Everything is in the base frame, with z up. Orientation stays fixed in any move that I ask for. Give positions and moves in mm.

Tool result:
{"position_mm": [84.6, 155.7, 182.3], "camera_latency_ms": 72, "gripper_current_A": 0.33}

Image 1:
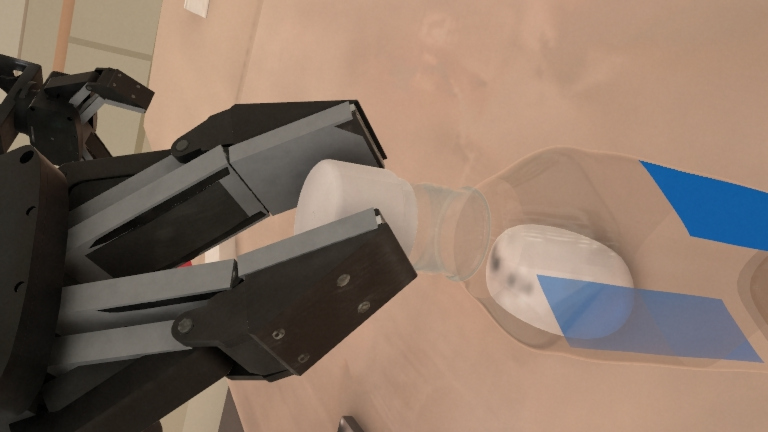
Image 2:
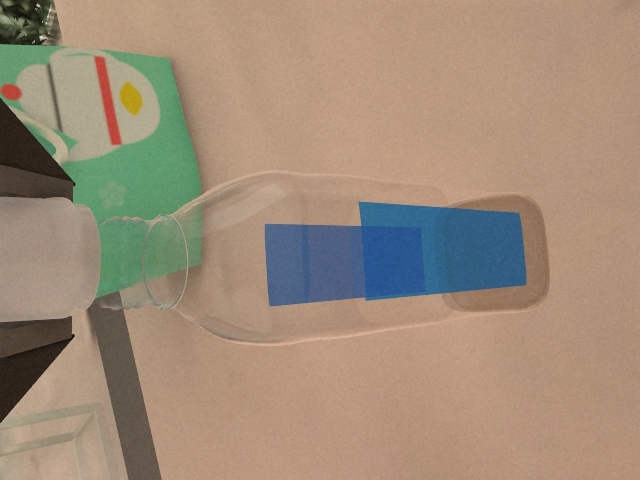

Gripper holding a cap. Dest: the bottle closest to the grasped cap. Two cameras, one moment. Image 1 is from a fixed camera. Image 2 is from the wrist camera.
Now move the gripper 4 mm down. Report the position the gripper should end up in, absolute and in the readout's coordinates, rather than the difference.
[84.6, 155.7, 178.3]
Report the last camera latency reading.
72 ms
